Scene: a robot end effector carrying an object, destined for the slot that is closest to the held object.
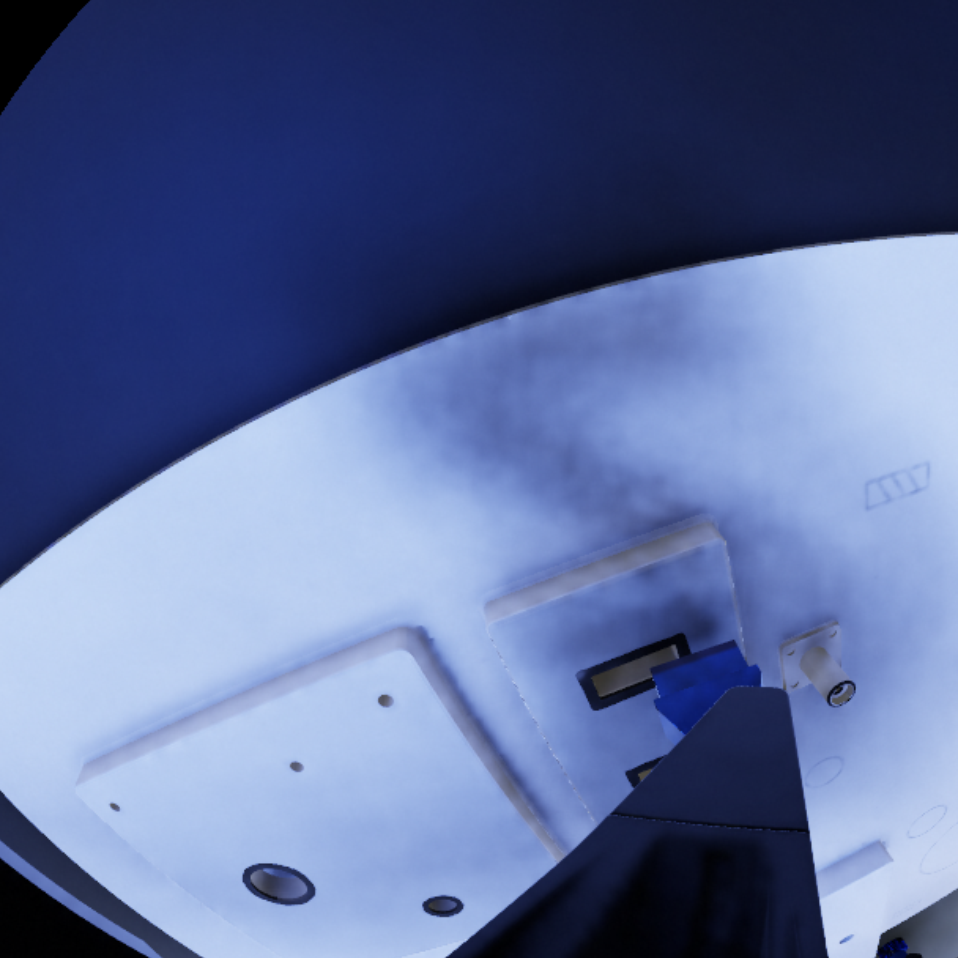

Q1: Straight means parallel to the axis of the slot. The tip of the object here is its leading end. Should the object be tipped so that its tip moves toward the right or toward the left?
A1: Its tip should move toward the left.
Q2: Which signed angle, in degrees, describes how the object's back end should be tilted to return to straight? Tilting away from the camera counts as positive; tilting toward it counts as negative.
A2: -4°
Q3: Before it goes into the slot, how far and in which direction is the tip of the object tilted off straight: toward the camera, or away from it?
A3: 4° toward the camera
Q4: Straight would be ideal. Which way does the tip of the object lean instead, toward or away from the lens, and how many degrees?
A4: Toward the lens, 4°
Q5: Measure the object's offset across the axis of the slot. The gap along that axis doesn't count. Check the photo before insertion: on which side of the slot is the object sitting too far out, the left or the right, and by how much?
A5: The right, 11.6 mm
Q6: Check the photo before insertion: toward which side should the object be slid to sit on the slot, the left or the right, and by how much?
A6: The left, 11.6 mm
